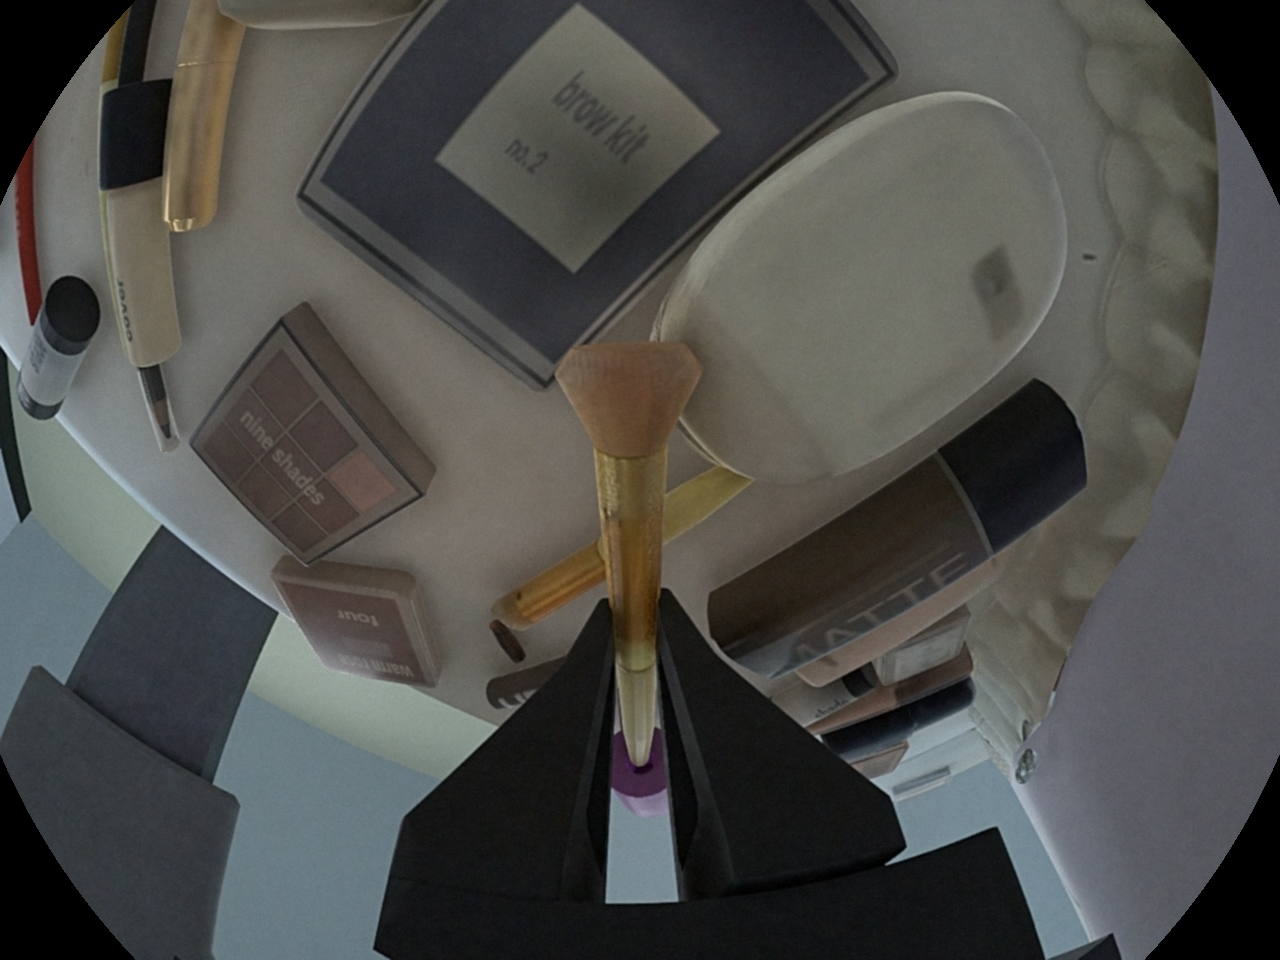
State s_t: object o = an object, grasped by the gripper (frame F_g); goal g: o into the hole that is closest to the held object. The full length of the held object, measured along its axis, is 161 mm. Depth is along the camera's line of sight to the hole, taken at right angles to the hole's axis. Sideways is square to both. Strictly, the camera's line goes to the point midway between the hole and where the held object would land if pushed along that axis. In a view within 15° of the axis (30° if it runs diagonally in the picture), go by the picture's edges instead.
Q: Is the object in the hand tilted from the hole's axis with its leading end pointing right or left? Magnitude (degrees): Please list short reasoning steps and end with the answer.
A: Leading end at (639, 758)
50 mm back along its center line: (635, 704)
If it were straight, that would be at (619, 710)
The difference has a component of 17.0 px right
At about 3.24 px/mm, that's 17.0 / 3.24 = 5.2 mm
Its tail end leans asin(5.2 / 50) = 6° that way, so its leading end points left
So: Left, 6°
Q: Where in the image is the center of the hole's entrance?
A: (639, 759)
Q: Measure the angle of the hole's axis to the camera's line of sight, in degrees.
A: 19°
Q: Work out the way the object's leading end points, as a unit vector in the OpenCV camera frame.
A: [0.03, 0.80, 0.59]
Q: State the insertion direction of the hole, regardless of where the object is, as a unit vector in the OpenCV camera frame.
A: [0.12, 0.77, 0.62]
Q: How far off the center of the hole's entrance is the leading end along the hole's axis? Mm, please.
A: 1.8 mm
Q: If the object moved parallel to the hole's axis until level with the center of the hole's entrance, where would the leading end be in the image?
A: (639, 760)
